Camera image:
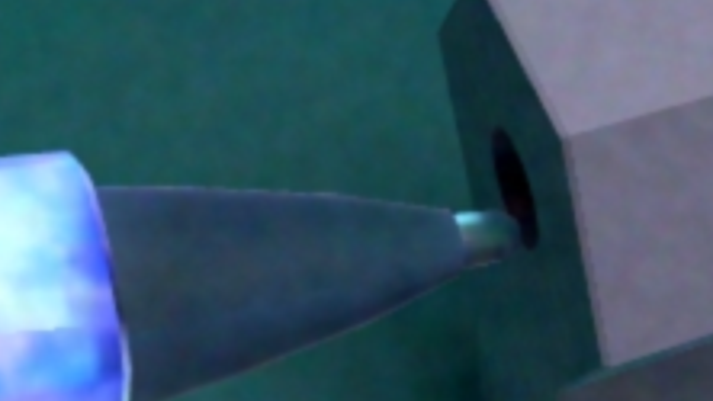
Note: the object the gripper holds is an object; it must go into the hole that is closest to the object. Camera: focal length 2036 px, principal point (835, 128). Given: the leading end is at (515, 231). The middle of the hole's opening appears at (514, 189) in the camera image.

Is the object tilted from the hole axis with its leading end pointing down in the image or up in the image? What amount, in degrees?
Down, 5.4 deg

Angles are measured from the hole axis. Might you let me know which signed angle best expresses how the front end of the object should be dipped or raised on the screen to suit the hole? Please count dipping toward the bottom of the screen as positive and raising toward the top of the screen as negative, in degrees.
-5.4°

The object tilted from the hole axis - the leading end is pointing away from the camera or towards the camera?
Away

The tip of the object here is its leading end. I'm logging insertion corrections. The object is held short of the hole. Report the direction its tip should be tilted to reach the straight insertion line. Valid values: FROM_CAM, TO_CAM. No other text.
TO_CAM

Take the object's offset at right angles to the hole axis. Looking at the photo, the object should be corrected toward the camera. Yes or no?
No
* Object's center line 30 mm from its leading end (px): (141, 304)
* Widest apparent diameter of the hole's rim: 132 px
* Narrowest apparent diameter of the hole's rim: 30 px
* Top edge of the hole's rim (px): (495, 125)
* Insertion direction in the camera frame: [0.89, -0.26, 0.38]
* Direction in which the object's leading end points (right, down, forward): [0.85, -0.15, 0.50]
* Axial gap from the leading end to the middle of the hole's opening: 2.6 mm
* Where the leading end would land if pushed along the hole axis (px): (544, 223)
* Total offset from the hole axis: 7.7 mm
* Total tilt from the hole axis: 9.7 deg
